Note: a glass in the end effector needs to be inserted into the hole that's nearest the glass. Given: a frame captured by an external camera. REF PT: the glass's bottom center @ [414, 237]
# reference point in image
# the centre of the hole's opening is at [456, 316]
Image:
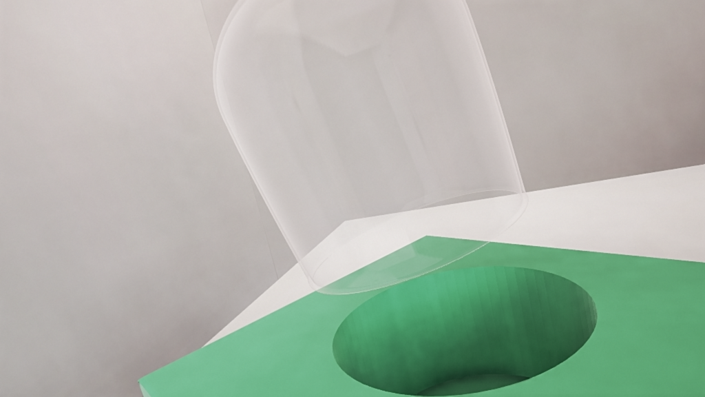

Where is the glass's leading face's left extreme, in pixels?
[311, 276]
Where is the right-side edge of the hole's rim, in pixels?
[587, 292]
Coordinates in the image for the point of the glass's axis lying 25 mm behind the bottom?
[374, 139]
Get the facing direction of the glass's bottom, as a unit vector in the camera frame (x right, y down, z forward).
[0.39, 0.91, 0.14]
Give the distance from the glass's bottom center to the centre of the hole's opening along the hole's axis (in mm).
18.5 mm
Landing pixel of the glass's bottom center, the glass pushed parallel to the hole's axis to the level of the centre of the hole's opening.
[430, 308]
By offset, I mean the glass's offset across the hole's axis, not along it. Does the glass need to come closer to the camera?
Yes.
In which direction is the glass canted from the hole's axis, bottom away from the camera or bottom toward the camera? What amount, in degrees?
Toward, 1°
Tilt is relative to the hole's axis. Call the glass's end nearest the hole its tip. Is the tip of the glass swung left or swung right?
It's swung right.
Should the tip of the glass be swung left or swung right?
It should be swung left.
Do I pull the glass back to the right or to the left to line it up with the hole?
right
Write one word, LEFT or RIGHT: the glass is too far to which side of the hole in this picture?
LEFT
